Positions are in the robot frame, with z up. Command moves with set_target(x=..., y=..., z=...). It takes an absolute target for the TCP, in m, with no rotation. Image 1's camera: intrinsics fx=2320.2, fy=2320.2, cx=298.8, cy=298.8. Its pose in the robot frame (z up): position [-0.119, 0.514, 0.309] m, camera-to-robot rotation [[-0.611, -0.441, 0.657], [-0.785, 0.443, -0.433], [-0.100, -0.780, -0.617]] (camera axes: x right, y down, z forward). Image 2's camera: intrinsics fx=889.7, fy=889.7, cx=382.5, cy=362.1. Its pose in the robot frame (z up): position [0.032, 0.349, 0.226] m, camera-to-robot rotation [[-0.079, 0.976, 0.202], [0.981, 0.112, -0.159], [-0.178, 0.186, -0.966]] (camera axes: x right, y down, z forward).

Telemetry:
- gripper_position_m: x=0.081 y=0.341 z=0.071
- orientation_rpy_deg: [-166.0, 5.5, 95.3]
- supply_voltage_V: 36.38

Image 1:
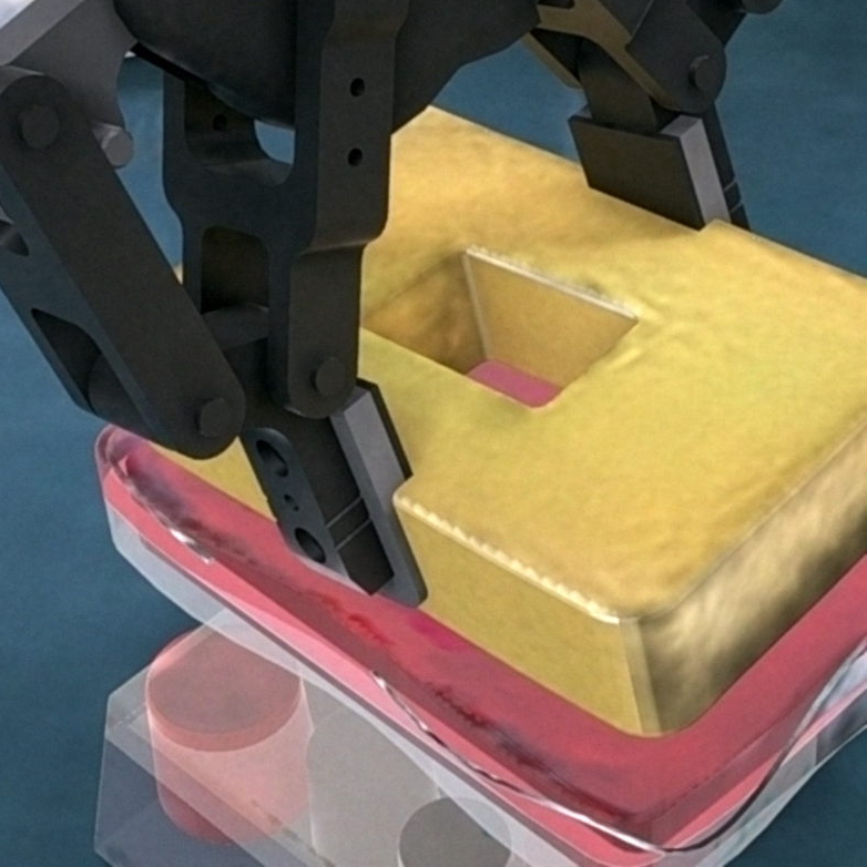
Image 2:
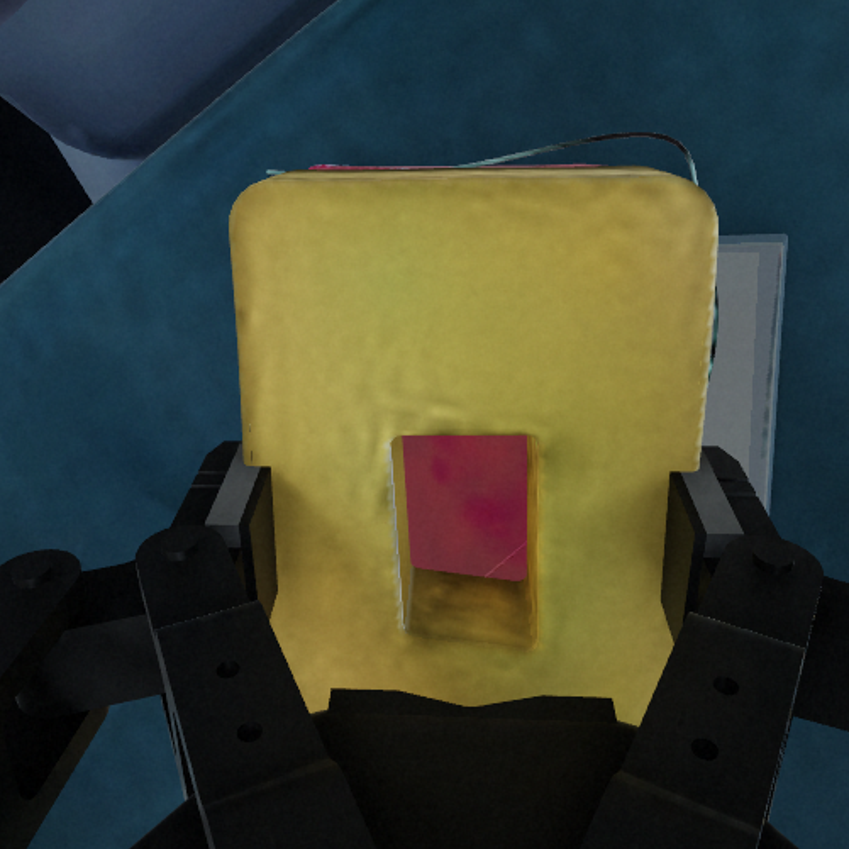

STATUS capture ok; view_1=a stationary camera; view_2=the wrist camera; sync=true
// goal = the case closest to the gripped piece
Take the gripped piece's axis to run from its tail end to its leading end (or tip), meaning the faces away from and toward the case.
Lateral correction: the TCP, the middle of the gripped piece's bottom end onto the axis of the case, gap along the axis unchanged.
set_target(x=0.086, y=0.342, z=0.071)
